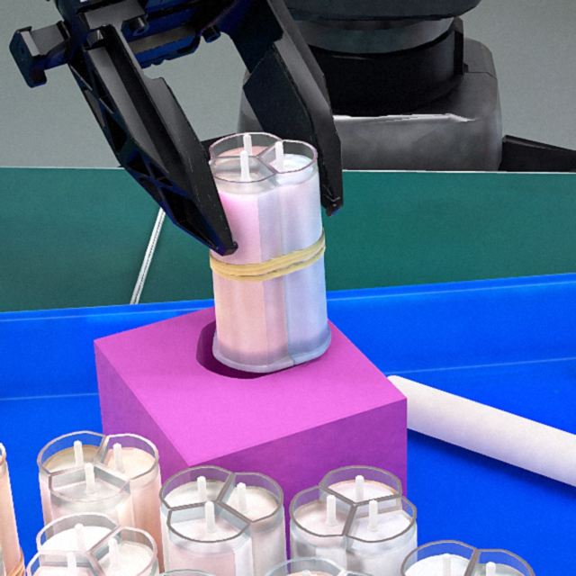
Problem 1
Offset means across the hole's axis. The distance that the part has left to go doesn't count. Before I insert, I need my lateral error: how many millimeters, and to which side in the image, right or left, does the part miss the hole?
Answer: 5.0 mm, right
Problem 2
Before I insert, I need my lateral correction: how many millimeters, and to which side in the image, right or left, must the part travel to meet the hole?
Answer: 5.0 mm, left
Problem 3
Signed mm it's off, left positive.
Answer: -5.0 mm
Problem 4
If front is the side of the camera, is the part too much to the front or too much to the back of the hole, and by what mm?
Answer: Too much to the back, 1.0 mm.
